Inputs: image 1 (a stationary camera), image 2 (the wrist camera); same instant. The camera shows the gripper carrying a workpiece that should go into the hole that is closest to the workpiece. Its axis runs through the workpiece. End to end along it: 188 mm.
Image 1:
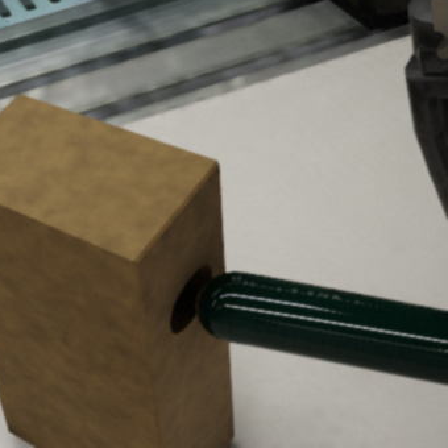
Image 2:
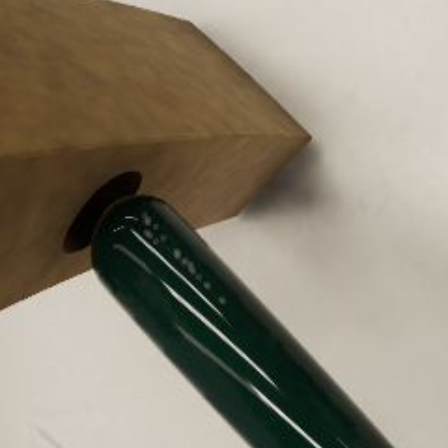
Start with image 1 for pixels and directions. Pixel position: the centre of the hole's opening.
[191, 299]

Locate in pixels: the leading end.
[201, 299]

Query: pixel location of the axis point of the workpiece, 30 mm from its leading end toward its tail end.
[363, 331]

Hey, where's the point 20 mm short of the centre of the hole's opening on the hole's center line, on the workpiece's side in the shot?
[290, 342]

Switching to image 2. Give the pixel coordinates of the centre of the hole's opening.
[101, 213]

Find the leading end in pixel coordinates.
[110, 218]

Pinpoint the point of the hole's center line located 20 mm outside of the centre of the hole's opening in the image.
[194, 316]

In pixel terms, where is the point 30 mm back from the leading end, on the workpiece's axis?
[254, 375]

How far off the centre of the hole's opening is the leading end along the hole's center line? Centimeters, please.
0.2 cm

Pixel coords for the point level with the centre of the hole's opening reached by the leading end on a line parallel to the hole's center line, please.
[103, 210]

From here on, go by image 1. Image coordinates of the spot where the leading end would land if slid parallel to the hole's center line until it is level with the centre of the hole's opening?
[193, 296]

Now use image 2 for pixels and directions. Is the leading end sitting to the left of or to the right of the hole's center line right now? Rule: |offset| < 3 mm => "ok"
ok

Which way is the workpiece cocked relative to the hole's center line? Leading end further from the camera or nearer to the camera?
further
